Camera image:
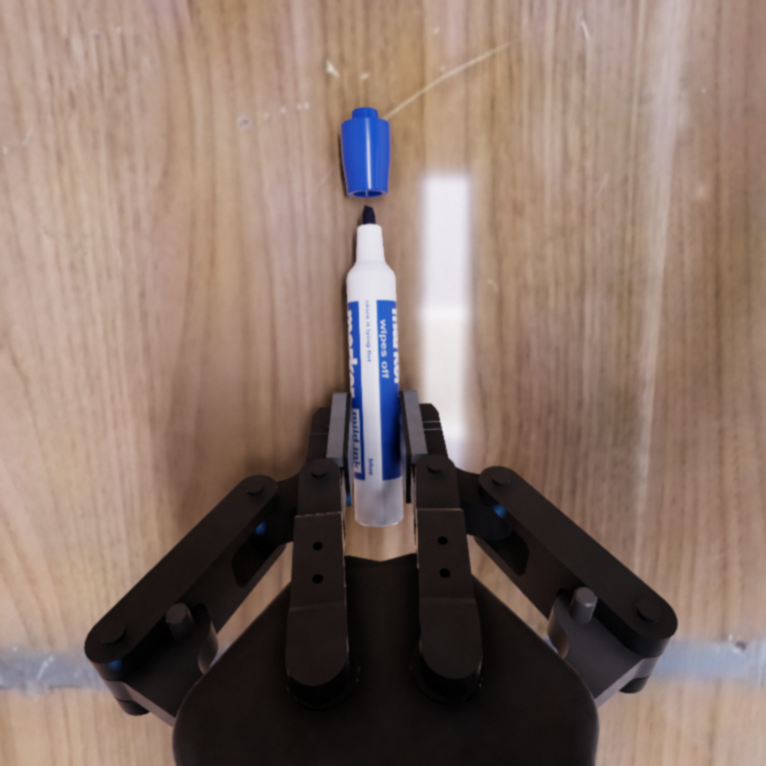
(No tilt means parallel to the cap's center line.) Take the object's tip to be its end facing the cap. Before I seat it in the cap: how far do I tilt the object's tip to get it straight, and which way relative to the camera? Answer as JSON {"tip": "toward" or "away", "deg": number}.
{"tip": "toward", "deg": 7.0}
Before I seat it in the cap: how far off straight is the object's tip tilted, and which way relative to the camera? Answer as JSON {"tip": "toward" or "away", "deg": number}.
{"tip": "away", "deg": 7.0}
